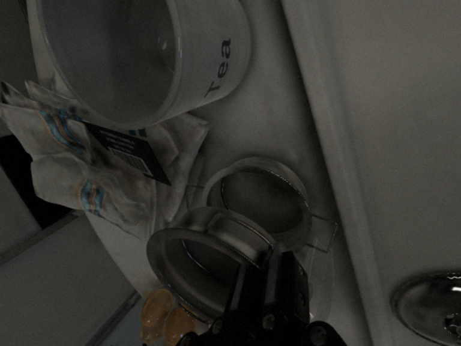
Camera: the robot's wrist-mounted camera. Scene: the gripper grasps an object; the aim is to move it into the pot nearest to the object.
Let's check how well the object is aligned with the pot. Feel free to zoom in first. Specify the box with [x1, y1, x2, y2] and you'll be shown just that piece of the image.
[180, 106, 420, 346]
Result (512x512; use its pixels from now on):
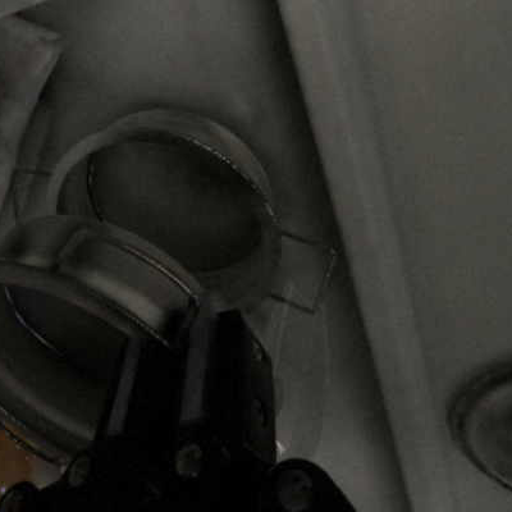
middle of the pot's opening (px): (152, 238)
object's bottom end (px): (104, 309)
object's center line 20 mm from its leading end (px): (78, 359)
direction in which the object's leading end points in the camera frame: [0.40, -0.51, 0.76]
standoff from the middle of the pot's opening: 38.9 mm
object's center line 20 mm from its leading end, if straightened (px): (80, 356)
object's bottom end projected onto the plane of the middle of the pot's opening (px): (140, 240)

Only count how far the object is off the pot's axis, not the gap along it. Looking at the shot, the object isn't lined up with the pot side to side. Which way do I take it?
Right

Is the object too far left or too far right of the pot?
left

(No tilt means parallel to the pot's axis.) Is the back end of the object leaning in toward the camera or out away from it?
away

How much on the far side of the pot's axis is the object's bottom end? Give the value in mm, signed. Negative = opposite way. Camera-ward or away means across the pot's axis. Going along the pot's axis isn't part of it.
4.0

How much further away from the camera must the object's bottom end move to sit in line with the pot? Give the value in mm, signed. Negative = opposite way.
-4.0
